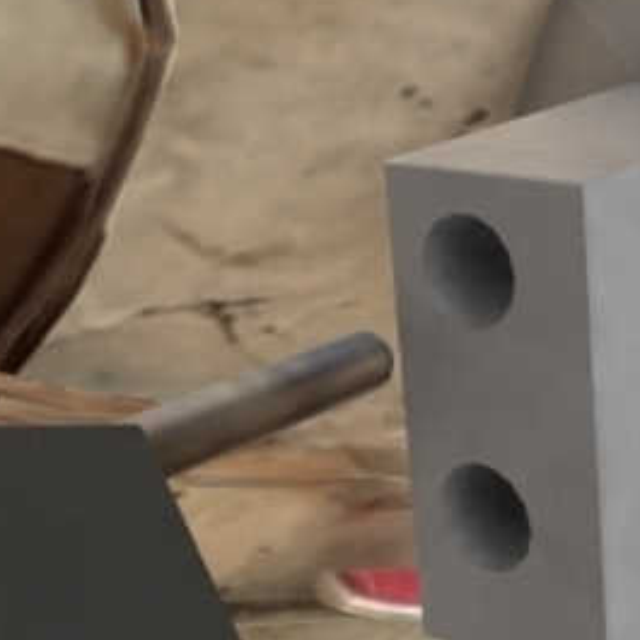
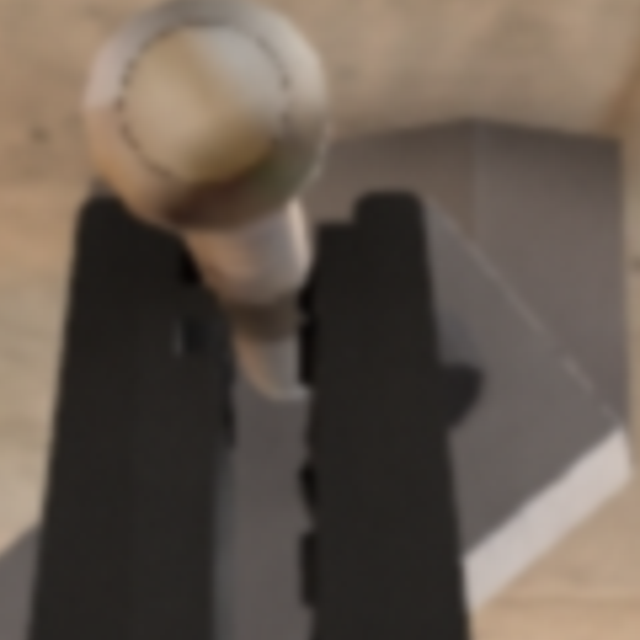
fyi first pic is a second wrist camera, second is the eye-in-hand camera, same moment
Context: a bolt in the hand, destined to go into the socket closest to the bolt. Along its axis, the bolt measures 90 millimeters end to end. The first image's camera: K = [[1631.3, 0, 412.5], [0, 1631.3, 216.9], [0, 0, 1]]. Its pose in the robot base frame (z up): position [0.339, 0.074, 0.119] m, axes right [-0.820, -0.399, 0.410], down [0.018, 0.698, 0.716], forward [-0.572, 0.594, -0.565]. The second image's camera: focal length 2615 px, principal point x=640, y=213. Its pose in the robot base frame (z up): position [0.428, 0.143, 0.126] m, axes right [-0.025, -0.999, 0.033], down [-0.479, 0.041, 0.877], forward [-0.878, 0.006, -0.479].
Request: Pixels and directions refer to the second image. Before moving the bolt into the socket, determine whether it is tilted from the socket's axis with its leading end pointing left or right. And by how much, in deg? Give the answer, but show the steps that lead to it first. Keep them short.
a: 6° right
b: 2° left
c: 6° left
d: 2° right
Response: Leading end at x=287, y=362
50 mm back along its center line: x=255, y=259
If it were straight, that would be at x=148, y=235
The difference has a component of 106.2 px right
At about 18.92 px/mm, that's 106.2 / 18.92 = 5.6 mm
Its back end leans asin(5.6 / 50) = 6° that way, so its leading end points left
Answer: c
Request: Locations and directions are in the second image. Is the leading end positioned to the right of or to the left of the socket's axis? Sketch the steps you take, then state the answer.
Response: Leading end at x=287, y=362, socket at x=412, y=369
Gap along the axis ≈ 7.6 mm
Pushed straight in, it lands at x=302, y=376
Its miss has a component of 109.8 px left
Scale that way ≈ 13.43 px/mm
Offset = 109.8 / 13.43 = 8.2 mm
Answer: left
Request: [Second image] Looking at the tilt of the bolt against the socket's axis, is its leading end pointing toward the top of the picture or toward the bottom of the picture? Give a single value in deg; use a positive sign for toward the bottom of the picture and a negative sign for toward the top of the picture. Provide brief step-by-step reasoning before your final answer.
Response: Leading end at x=287, y=362
50 mm back along its center line: x=255, y=259
If it were straight, that would be at x=148, y=235
The difference has a component of 22.9 px toward the bottom of the picture
At about 18.67 px/mm, that's 22.9 / 18.67 = 1.2 mm
Its back end leans asin(1.2 / 50) = 1° that way, so its leading end points toward the top of the picture
Answer: -1
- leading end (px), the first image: x=375, y=358
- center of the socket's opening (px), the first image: x=467, y=271
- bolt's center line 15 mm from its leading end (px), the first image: x=263, y=402
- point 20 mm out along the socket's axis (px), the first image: x=309, y=336
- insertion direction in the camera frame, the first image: [0.66, -0.23, 0.72]
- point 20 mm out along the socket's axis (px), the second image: x=382, y=330
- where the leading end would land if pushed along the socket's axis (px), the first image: x=431, y=333
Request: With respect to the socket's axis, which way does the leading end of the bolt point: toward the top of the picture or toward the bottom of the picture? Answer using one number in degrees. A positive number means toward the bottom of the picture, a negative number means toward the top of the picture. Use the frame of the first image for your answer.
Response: +1
